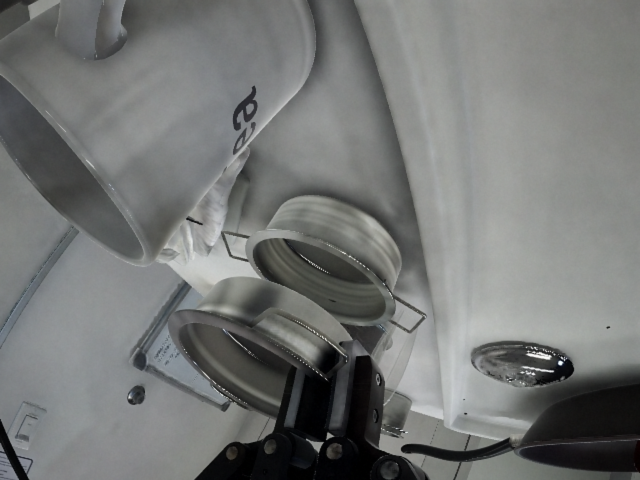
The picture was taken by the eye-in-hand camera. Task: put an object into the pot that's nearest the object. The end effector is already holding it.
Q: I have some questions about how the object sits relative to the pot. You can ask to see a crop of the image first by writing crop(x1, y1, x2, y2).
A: crop(170, 100, 490, 420)
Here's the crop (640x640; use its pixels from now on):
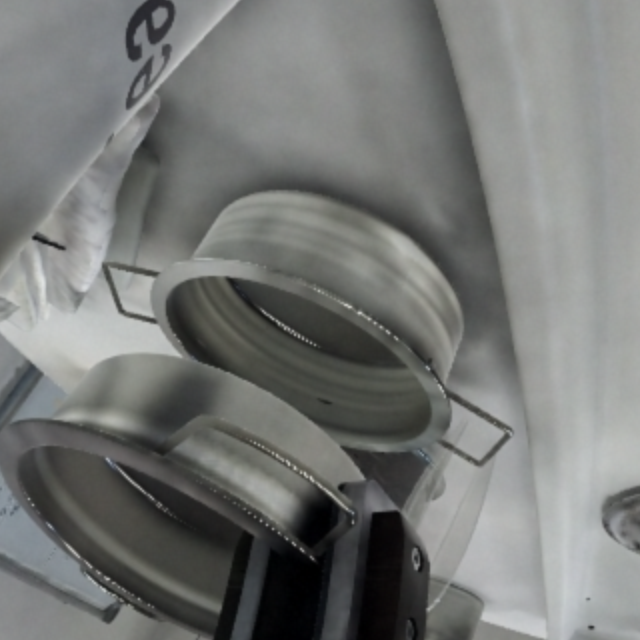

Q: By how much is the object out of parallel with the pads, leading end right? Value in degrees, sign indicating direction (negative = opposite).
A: +9

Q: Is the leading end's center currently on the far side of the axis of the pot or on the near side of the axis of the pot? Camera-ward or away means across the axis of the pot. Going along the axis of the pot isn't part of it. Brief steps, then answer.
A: Leading end at (222, 470), pot at (292, 372)
Gap along the axis ≈ 40.0 mm
Pushed straight in, it lands at (287, 345)
Its miss has a component of 21.3 px to the near side
Scale that way ≈ 1.42 px/mm
Offset = 21.3 / 1.42 = 15.0 mm
Answer: near side

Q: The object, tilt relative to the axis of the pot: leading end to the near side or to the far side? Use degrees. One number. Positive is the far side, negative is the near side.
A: +15
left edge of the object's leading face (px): (84, 389)
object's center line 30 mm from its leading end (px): (167, 565)
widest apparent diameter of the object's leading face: 328 px
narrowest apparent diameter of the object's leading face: 156 px
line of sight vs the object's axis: 62 degrees
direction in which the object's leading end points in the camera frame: [0.37, -0.60, 0.71]
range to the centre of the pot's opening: 20.0 cm
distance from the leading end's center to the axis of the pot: 15.7 mm
